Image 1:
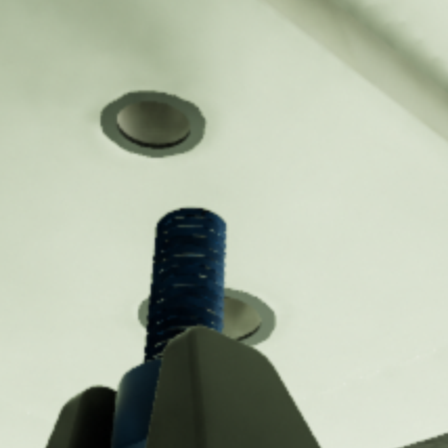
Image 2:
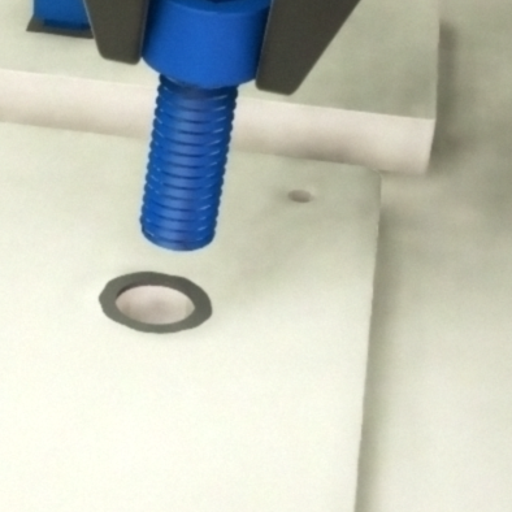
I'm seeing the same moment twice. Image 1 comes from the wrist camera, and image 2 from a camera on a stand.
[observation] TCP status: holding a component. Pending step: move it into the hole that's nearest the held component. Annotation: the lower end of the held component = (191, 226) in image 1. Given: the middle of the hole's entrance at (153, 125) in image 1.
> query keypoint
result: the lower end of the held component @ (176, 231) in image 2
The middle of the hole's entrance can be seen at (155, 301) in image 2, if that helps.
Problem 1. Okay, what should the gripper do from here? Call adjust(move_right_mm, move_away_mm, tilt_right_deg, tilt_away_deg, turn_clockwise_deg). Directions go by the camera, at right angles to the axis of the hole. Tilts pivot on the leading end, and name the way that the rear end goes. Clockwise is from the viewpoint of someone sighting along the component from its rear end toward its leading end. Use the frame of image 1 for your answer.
adjust(-5.8, -1.5, -1, 3, 0)
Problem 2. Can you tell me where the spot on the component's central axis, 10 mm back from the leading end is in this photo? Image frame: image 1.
(186, 301)
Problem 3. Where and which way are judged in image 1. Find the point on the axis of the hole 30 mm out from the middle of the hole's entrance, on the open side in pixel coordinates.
(123, 352)
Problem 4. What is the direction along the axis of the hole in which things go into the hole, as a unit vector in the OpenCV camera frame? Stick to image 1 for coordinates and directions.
[0.03, -0.78, 0.63]
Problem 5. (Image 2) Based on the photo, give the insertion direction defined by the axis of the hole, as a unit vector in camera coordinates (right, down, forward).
[-0.04, 0.83, 0.56]
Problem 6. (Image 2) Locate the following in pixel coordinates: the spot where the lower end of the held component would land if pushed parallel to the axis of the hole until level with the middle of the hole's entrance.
(168, 331)
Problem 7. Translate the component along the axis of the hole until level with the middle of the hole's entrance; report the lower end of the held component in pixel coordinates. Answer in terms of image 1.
(199, 138)
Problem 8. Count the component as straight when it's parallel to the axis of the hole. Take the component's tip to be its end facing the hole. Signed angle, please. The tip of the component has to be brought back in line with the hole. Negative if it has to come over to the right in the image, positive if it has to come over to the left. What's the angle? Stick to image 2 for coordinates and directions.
-3°
